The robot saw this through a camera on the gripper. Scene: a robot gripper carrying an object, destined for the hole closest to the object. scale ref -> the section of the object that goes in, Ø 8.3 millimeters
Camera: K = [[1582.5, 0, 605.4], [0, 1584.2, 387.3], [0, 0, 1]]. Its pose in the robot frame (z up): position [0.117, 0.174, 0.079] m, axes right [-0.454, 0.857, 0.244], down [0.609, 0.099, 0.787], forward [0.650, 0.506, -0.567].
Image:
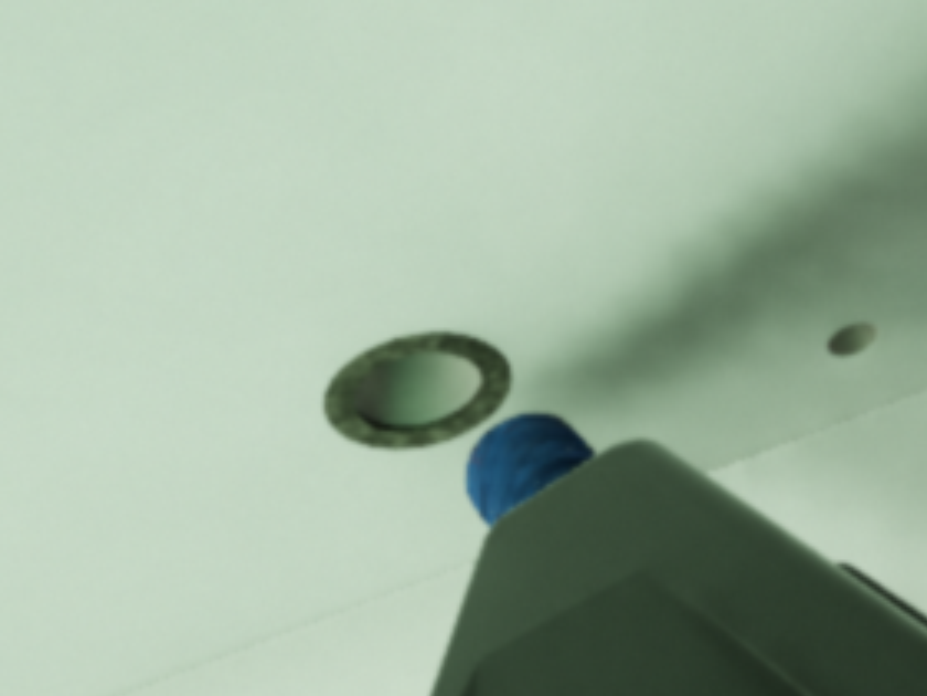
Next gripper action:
Swing the object's rear end 10° to the left and 32° away from the viewer, pivoting on its leading end. Move the object 5.5 mm to the left. Then push it straight in.
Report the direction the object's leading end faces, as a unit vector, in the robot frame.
[0.54, 0.12, -0.83]
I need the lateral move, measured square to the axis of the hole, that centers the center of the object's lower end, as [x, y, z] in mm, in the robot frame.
[2.8, -4.8, 0.0]
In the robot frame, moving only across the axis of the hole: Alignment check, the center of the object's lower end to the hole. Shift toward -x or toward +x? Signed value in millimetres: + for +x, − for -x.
2.8
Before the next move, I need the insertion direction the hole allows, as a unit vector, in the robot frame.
[0.00, 0.00, -1.00]
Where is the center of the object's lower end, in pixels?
(523, 468)
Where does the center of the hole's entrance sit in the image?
(419, 393)
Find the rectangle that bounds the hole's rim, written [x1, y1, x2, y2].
[353, 352, 482, 432]
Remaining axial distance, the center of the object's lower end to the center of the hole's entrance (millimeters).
7.7 mm
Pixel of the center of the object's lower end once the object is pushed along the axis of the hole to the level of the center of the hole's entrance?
(499, 375)
